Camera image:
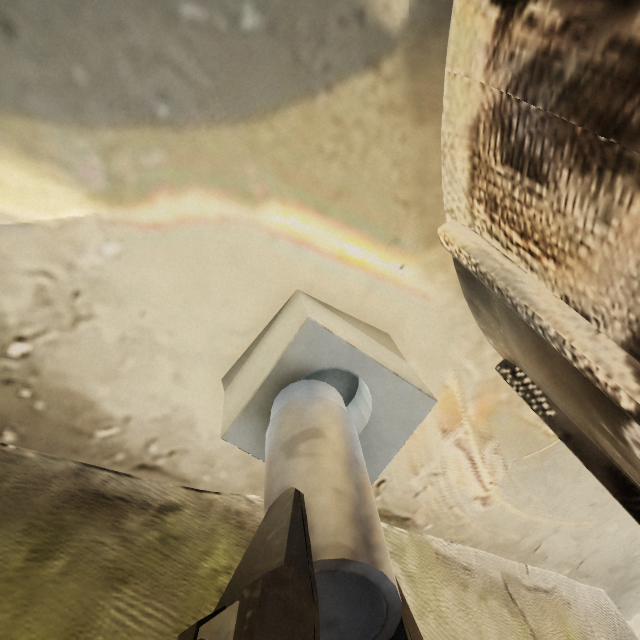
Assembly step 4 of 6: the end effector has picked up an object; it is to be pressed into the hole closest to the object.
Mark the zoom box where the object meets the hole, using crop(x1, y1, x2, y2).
crop(150, 290, 500, 640)
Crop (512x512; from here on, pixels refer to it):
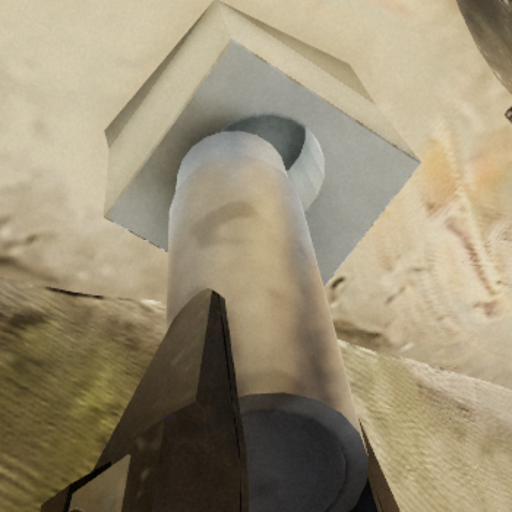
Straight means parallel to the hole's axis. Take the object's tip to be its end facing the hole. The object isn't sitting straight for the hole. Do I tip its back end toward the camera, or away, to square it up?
Toward
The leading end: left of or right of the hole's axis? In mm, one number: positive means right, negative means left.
-6.9
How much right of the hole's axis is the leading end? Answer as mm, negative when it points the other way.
-6.9
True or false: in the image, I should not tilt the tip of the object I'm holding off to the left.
False
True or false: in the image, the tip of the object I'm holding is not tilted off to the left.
True
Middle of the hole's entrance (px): (262, 172)
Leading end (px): (232, 180)
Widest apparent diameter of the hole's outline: 127 px
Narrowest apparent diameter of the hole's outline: 114 px
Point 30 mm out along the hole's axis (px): (285, 240)
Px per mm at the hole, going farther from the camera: 4.1
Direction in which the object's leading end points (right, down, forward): [-0.07, -0.33, 0.94]
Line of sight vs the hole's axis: 26 degrees
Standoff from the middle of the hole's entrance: 2.8 mm
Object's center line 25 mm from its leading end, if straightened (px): (246, 237)
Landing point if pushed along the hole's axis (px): (230, 174)
